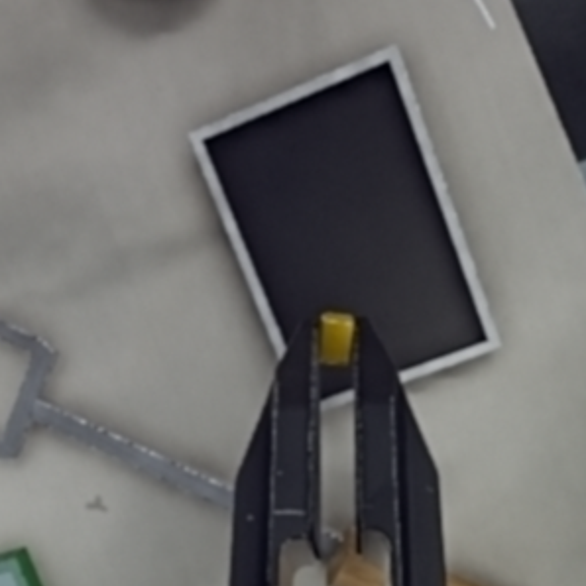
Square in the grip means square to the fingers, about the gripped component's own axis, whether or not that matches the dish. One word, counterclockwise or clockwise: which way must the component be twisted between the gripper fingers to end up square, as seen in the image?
counterclockwise
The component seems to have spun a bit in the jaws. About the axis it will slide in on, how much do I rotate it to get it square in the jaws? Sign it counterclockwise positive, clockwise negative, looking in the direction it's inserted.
8.5°
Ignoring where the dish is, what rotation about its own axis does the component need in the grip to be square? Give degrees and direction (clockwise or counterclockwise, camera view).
8.5° counterclockwise
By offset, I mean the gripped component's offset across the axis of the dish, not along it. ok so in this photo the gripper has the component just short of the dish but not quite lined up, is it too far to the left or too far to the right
too far to the left
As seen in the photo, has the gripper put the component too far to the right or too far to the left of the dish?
It has put it too far to the left.
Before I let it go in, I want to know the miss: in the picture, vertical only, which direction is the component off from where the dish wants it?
Down
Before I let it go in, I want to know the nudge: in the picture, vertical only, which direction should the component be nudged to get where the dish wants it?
Up
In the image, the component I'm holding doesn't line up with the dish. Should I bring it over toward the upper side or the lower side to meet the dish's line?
upper
